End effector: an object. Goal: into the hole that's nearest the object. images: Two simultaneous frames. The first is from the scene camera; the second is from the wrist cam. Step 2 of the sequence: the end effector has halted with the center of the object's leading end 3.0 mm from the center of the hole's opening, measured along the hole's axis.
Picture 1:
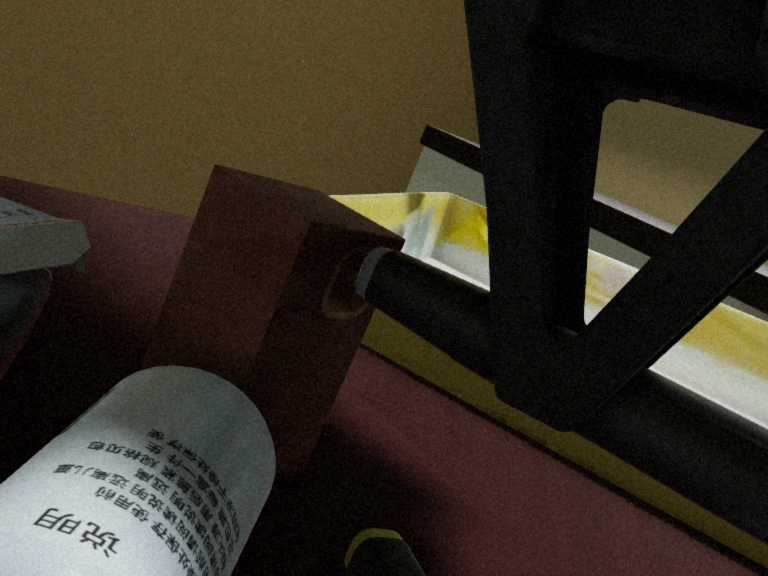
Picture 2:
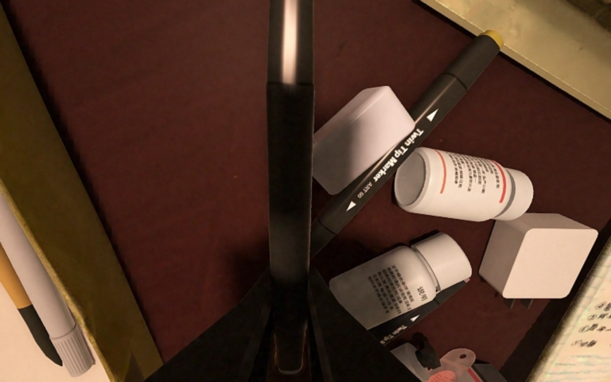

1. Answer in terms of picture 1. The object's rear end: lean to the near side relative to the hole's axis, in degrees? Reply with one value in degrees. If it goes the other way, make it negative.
-5

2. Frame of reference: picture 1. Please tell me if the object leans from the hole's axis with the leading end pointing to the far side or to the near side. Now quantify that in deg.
near side, 5°

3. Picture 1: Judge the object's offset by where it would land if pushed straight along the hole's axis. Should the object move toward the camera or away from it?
away

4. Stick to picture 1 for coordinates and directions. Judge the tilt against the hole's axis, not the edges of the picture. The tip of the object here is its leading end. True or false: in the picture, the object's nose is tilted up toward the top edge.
False

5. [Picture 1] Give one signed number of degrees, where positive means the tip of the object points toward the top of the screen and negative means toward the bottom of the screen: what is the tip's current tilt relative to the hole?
-3

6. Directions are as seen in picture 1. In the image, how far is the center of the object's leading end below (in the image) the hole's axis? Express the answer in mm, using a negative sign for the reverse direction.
-4.3

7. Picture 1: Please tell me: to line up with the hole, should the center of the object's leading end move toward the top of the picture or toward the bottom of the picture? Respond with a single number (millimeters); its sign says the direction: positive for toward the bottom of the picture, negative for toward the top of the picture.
4.3

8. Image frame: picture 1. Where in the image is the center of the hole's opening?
[354, 283]

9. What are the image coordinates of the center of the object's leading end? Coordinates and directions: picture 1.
[372, 270]

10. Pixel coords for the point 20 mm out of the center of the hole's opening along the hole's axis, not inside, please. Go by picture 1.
[425, 328]

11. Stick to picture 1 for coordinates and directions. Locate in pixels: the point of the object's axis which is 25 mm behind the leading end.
[473, 325]

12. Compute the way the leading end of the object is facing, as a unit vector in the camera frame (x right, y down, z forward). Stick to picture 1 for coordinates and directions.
[-0.78, -0.43, 0.45]

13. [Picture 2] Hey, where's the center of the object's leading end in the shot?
[289, 363]

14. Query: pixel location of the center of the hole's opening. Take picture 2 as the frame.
[288, 358]

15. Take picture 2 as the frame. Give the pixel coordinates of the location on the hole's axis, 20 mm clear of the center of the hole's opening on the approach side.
[293, 327]

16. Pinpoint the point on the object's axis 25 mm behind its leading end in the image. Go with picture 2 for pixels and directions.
[290, 323]

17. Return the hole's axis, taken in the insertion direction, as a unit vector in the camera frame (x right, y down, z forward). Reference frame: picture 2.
[-0.12, 0.94, 0.33]

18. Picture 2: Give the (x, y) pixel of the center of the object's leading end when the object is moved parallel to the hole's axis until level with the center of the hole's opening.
[289, 367]

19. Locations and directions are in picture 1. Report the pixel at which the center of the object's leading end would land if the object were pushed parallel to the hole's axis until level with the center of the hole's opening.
[362, 263]

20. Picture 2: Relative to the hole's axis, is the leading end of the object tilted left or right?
right
